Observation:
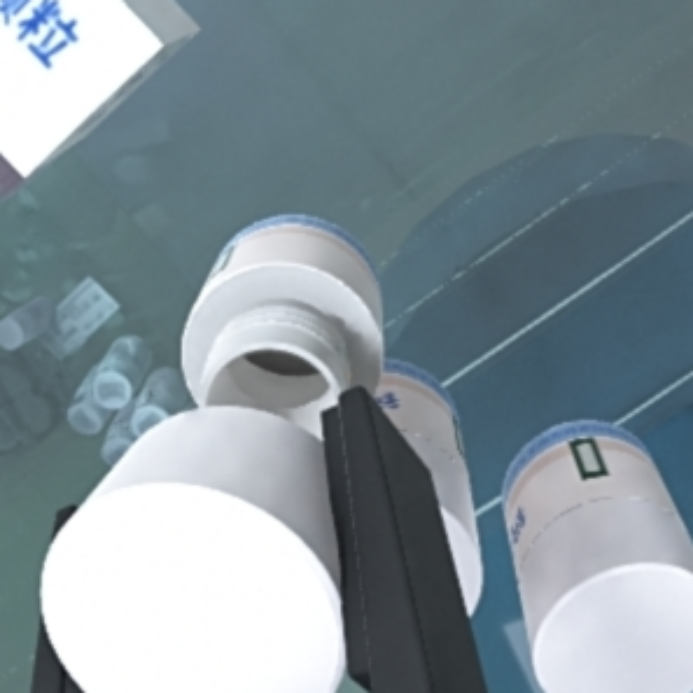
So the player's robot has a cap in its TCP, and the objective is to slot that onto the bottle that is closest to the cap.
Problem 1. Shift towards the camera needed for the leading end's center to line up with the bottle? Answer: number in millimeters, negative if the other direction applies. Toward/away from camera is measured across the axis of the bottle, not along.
2.9

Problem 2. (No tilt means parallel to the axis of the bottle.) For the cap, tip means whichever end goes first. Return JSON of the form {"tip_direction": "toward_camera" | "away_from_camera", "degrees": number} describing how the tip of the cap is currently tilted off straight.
{"tip_direction": "away_from_camera", "degrees": 2}

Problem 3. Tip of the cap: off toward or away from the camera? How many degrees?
Away, 2°

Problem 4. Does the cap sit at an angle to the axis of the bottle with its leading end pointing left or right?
right

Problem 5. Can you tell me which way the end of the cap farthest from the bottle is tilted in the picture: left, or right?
Left

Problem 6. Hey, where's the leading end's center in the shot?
(238, 533)

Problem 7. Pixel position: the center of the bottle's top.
(270, 409)

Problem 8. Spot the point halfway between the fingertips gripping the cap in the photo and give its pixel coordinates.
(239, 495)

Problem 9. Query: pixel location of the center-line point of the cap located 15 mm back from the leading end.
(211, 585)

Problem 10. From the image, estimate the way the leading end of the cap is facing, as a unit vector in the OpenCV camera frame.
[0.24, -0.34, 0.91]

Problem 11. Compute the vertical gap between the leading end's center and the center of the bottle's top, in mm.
37.6

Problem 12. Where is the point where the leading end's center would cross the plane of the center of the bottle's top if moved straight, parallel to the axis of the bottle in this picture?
(263, 423)
